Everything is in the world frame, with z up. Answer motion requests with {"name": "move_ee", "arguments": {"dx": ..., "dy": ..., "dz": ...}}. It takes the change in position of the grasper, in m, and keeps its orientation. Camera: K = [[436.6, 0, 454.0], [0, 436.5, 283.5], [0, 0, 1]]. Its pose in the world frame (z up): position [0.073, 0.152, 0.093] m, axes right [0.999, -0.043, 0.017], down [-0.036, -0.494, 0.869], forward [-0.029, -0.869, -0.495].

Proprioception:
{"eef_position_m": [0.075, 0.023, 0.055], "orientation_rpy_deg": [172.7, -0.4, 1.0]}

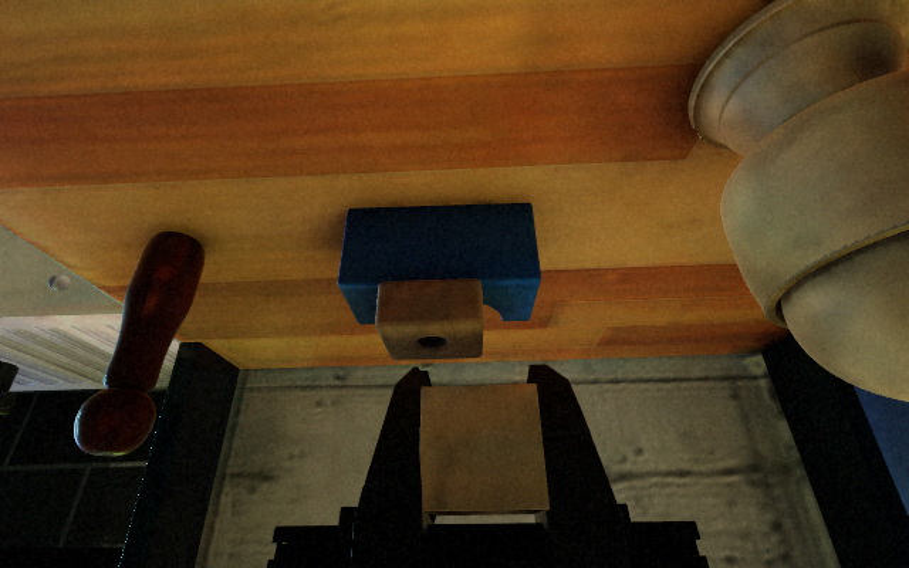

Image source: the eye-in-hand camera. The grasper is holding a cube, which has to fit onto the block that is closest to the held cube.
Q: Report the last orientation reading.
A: [172.7, -0.4, 1.0]
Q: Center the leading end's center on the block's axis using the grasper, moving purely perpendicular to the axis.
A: {"name": "move_ee", "arguments": {"dx": -0.013, "dy": 0.002, "dz": 0.000}}
